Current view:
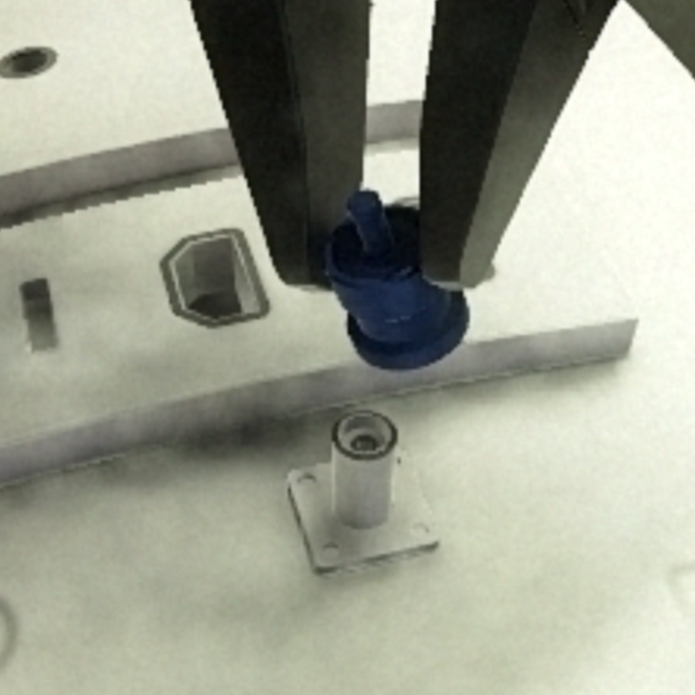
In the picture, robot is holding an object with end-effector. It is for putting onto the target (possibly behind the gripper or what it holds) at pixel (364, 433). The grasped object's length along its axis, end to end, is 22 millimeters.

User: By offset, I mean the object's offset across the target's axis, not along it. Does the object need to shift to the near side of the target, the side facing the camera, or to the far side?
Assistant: near
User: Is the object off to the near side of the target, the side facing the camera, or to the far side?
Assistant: far
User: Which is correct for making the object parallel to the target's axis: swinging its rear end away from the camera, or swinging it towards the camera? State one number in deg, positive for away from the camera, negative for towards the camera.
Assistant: 6
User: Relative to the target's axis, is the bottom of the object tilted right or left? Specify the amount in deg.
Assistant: 16° right
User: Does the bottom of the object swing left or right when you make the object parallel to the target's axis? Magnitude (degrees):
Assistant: 16° left
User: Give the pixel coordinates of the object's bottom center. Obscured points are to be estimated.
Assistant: [410, 326]
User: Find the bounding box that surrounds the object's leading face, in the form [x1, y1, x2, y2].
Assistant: [352, 282, 470, 373]
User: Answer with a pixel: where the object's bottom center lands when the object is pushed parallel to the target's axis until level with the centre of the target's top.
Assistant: [404, 409]
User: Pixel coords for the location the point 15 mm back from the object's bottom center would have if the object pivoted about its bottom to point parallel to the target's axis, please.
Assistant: [419, 230]
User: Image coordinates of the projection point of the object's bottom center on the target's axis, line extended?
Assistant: [367, 350]
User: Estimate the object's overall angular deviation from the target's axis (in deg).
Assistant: 17
